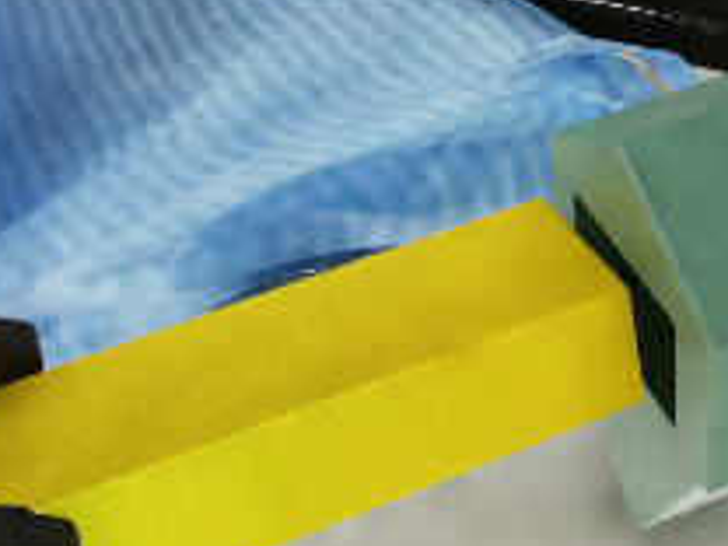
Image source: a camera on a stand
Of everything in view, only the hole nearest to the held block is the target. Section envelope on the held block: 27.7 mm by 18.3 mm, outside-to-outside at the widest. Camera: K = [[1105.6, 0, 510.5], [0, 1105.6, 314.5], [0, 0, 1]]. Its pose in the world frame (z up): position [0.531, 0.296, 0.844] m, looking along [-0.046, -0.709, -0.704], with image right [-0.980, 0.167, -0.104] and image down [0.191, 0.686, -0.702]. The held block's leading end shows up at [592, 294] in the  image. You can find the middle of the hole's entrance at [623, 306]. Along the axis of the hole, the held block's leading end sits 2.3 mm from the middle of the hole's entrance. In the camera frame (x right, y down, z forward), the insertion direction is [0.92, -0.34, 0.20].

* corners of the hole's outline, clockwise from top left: [572, 188], [675, 324], [675, 429], [581, 292]
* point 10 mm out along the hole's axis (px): [553, 332]
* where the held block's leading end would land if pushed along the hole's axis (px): [608, 288]
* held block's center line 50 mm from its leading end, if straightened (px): [228, 427]

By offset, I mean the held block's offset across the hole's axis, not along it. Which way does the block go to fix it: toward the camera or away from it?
Toward the camera, 3 mm.

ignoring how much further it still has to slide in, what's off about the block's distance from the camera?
it's too far

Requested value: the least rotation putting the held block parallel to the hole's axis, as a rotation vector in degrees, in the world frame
[0, 0, 0]

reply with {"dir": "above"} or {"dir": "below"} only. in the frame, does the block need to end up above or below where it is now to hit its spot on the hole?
{"dir": "below"}

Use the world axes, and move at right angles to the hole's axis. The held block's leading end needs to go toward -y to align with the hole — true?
no

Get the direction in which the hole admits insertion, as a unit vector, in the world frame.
[-0.98, -0.22, 0.00]

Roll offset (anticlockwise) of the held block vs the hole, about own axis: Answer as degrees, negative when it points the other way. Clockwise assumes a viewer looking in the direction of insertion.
11
